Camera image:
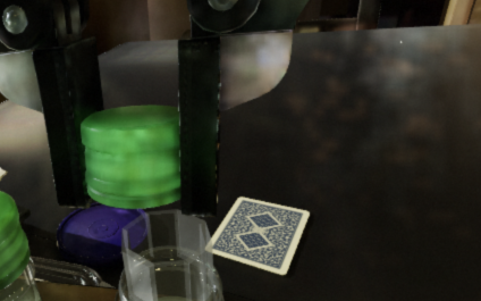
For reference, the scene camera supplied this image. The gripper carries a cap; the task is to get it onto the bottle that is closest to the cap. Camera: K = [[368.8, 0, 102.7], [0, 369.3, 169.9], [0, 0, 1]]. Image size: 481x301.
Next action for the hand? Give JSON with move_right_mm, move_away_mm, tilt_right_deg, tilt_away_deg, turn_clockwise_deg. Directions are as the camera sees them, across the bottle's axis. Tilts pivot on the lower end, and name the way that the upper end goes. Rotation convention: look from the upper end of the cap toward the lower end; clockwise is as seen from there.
{"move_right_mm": 4.5, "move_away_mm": -12.3, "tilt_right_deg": -3, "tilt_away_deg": -9, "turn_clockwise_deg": 0}
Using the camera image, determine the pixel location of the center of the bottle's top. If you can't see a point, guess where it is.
(164, 235)
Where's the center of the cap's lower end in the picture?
(138, 186)
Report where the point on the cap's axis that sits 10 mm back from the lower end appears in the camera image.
(136, 146)
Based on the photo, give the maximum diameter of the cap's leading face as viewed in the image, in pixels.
105
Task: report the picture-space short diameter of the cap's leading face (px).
41
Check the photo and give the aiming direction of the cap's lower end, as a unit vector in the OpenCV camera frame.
[0.09, 0.94, 0.34]
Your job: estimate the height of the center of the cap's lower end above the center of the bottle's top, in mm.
5.6
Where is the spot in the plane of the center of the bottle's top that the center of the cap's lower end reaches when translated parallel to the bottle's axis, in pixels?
(141, 205)
